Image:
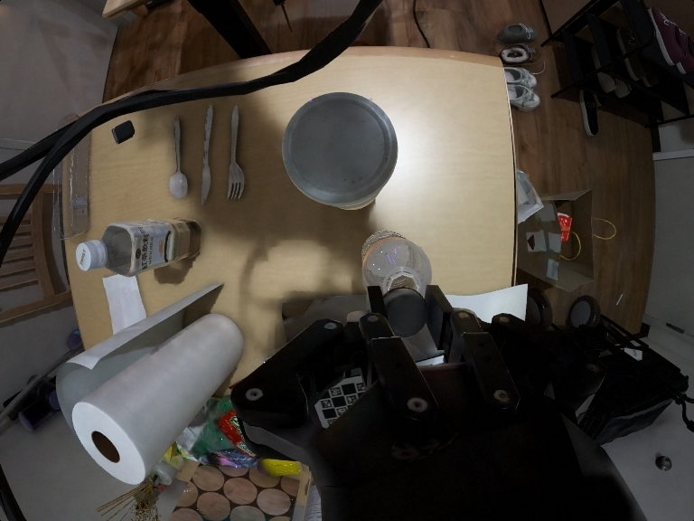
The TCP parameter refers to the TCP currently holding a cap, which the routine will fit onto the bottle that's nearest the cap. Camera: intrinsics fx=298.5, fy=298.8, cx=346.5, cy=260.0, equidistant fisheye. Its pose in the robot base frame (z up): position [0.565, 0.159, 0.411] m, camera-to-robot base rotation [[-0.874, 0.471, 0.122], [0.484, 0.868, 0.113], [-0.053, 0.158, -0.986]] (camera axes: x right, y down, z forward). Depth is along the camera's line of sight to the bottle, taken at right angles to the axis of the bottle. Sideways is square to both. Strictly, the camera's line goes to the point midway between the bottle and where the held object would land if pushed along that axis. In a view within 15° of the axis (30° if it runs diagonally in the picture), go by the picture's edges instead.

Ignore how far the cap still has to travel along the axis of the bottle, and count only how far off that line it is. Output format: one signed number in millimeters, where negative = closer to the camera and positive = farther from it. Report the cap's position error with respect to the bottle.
-4
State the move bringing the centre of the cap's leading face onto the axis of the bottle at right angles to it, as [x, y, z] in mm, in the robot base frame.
[-7.0, 4.8, 0.0]
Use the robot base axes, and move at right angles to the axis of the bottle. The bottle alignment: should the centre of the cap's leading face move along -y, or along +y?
+y
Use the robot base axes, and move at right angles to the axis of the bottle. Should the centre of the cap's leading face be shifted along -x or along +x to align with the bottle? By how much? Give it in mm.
-x, 7 mm
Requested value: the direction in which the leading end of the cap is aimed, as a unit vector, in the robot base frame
[0.09, 0.06, -0.99]
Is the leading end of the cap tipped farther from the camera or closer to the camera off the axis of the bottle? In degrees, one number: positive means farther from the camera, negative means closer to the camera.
4.0
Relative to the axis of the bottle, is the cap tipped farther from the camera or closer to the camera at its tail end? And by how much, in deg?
Closer, 4.0°
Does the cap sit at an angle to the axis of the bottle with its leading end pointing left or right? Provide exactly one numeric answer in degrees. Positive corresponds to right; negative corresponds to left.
-5.1
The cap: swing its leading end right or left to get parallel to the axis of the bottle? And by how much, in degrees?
Right, 5.1°
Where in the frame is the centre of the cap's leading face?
[401, 311]
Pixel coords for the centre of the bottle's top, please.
[403, 288]
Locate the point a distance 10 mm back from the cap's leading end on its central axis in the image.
[404, 315]
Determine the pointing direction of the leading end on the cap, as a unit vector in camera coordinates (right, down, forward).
[0.00, -0.06, 1.00]
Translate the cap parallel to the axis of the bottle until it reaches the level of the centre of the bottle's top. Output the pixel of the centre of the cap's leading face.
[392, 287]
